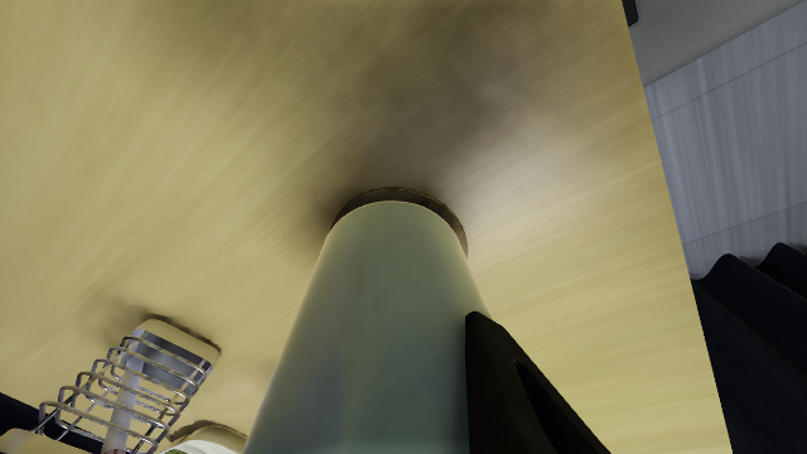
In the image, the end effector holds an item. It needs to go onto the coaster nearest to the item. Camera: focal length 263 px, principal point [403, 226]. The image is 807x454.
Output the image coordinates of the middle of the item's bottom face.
[392, 260]
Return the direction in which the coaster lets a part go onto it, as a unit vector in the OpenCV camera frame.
[0.11, -0.51, 0.85]
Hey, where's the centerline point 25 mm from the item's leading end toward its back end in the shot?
[393, 291]
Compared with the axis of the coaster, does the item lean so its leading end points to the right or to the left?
Left
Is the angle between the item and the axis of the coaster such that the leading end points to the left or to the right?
Left
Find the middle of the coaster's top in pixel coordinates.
[396, 254]
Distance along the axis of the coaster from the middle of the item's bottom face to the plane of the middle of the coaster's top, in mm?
13.1 mm
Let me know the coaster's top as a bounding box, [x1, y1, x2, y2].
[328, 189, 468, 304]
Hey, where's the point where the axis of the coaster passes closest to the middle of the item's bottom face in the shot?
[393, 267]
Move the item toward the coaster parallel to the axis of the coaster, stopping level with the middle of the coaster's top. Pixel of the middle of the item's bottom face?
[395, 247]
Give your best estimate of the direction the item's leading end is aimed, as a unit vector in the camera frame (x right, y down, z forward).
[-0.04, -0.52, 0.85]
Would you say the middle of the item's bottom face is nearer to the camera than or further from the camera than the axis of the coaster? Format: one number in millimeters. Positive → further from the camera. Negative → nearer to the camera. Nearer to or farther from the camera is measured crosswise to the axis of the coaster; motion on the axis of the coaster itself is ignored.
-5.1
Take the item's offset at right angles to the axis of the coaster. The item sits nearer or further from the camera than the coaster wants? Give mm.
Nearer, 5.1 mm.
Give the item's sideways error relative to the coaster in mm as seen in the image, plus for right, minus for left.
-1.6 mm
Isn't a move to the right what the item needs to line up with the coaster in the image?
Yes
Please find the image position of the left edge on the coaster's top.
[328, 238]
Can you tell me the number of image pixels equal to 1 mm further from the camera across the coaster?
1.2
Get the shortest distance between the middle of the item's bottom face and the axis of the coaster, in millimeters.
5.3
